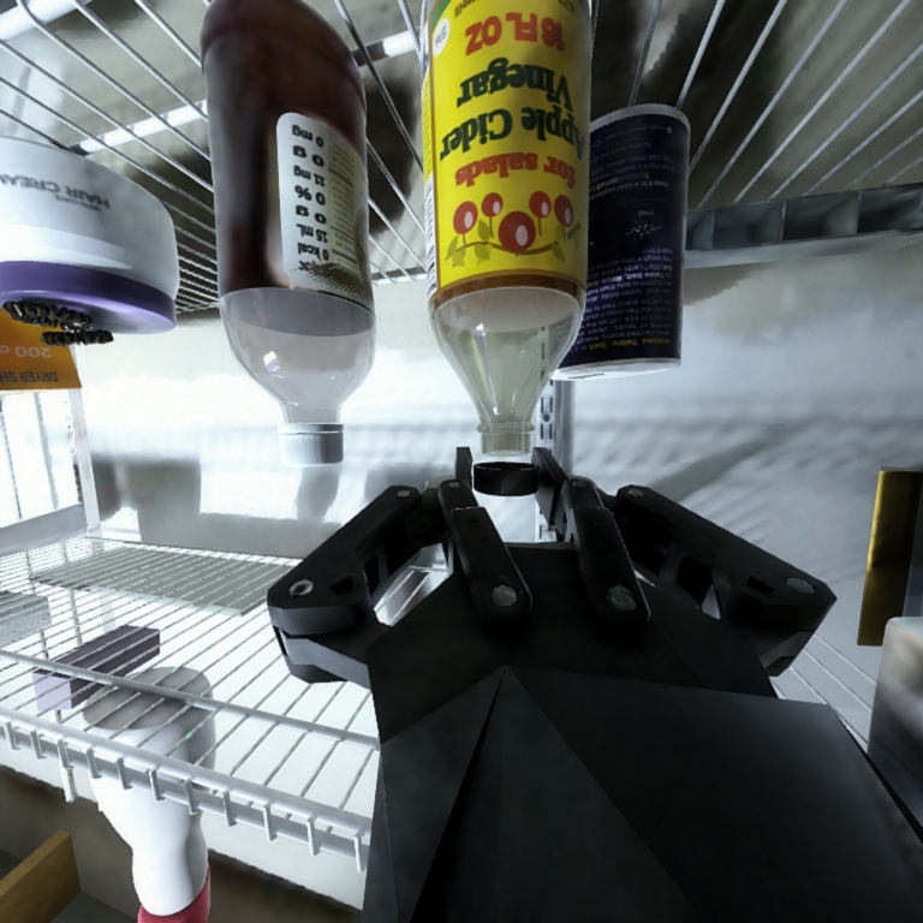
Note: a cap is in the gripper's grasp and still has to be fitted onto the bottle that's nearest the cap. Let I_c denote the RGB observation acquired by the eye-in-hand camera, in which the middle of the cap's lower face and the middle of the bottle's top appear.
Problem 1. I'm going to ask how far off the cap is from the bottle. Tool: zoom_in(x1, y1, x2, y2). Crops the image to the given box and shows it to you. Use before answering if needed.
zoom_in(430, 390, 560, 520)
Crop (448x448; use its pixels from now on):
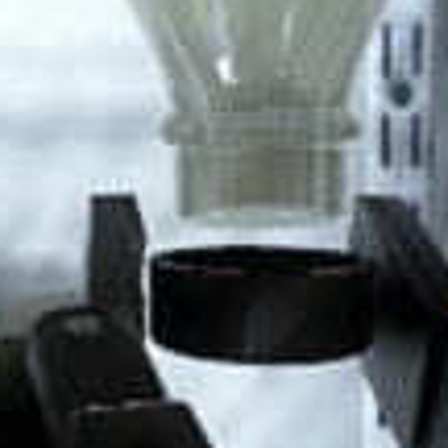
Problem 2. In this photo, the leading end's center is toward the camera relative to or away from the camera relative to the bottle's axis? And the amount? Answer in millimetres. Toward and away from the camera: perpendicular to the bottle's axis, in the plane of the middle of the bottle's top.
Unclear from this view: probably between 27.0 mm toward and 3.0 mm toward. I'd look again from closer, or from another side.
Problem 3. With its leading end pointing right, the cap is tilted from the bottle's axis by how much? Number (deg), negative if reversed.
1
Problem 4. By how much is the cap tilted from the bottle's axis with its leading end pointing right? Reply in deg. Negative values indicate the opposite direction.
1
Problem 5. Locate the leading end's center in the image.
(261, 257)
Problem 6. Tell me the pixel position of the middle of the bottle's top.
(259, 220)
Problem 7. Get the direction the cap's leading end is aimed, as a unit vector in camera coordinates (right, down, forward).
[0.00, -0.99, -0.12]
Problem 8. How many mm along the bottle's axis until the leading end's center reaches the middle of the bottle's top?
4.1 mm
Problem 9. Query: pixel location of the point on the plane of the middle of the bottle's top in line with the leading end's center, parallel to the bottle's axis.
(261, 227)
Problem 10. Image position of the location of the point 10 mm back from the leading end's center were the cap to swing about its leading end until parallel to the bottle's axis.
(261, 332)
